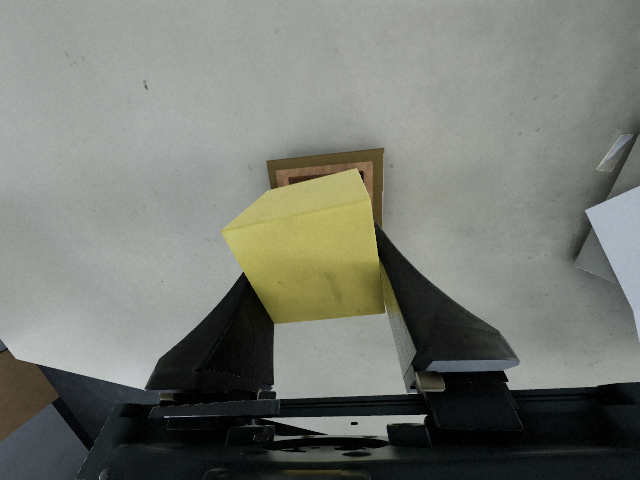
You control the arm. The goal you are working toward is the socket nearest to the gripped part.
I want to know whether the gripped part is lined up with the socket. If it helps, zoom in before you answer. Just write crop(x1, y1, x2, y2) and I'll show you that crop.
crop(210, 130, 380, 300)
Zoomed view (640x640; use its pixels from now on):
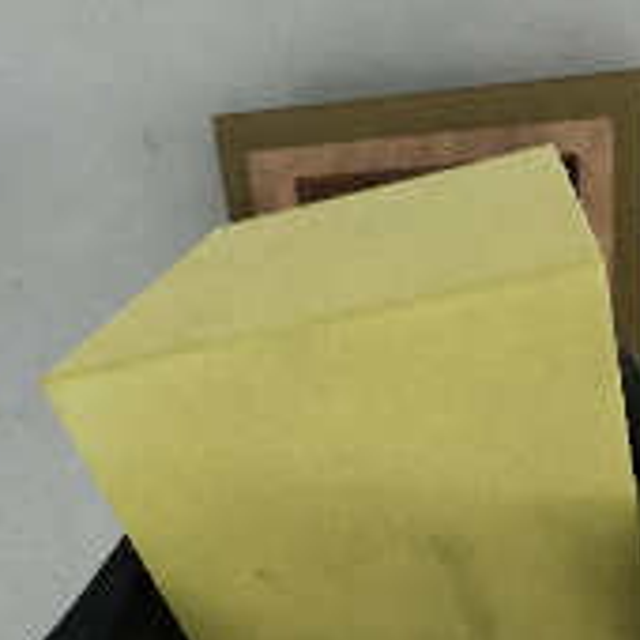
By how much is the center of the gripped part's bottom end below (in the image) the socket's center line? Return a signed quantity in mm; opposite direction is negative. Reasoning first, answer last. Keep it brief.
Leading end at (420, 343), socket at (434, 317)
Gap along the axis ≈ 17.8 mm
Pushed straight in, it lands at (433, 322)
Its miss has a component of 5.3 px down in the image
Scale that way ≈ 4.64 px/mm
Offset = 5.3 / 4.64 = 1.1 mm
So: +1.1
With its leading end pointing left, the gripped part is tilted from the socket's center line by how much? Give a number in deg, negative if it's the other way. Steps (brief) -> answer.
Leading end at (420, 343)
50 mm back along its center line: (389, 509)
If it were straight, that would be at (352, 446)
The difference has a component of 33.4 px right
At about 7.77 px/mm, that's 33.4 / 7.77 = 4.3 mm
Its rear end leans asin(4.3 / 50) = 5° that way, so its leading end points left
So: +5
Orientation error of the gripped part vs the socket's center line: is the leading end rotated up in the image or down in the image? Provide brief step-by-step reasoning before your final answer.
Leading end at (420, 343)
50 mm back along its center line: (389, 509)
If it were straight, that would be at (352, 446)
The difference has a component of 64.0 px down in the image
At about 7.19 px/mm, that's 64.0 / 7.19 = 8.9 mm
Its rear end leans asin(8.9 / 50) = 10° that way, so its leading end points up in the image
So: Up
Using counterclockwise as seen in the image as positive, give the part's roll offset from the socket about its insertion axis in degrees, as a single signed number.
8
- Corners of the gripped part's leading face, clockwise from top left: (214, 227), (554, 141), (601, 446), (321, 492)
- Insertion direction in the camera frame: [0.17, -0.34, 0.92]
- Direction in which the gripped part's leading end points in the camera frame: [0.09, -0.51, 0.86]
